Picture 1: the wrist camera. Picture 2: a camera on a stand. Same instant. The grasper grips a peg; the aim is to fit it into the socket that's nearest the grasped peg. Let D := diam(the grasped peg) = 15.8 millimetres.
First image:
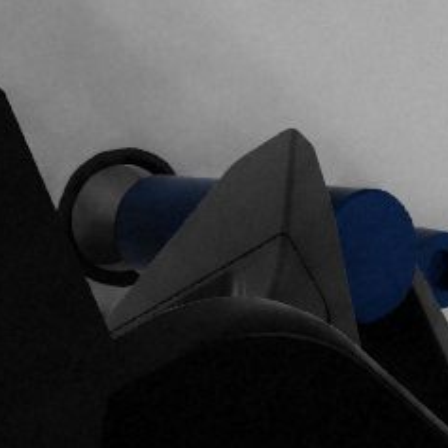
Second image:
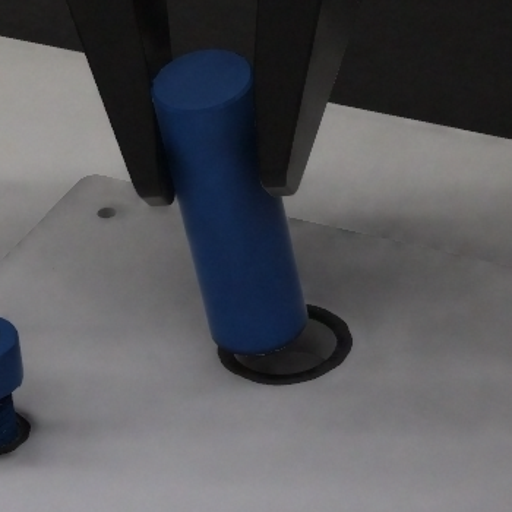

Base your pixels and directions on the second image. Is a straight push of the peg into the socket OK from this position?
No. Swing the peg's back end 5.9 degrees right and 5.0 degrees farther from the camera, pivoting on its leading end. Shift the peg 0.0037 m right and 0.0011 m farther from the camera. Then guide it straight in.
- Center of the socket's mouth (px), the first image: (123, 218)
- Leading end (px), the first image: (157, 225)
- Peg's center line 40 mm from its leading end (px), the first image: (321, 248)
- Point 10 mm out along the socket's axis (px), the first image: (148, 224)
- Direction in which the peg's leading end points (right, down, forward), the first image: [-0.59, 0.00, 0.81]
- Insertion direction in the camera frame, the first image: [-0.48, -0.03, 0.88]
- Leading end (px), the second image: (259, 324)
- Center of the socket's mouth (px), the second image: (284, 342)
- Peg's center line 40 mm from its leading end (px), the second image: (213, 128)
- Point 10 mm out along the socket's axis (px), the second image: (279, 291)
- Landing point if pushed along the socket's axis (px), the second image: (261, 349)
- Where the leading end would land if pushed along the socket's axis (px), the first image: (145, 222)
